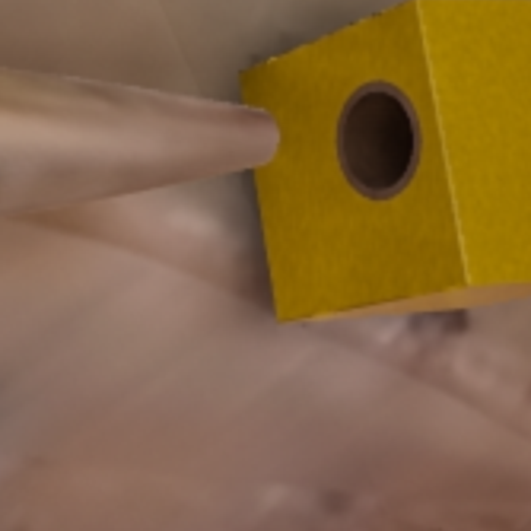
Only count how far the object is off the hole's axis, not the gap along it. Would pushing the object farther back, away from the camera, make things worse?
No
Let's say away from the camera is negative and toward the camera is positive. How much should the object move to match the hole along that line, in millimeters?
-7.2 mm
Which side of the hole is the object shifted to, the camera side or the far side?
The camera side, 7.2 mm.
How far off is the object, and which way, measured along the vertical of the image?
1.0 mm toward the top
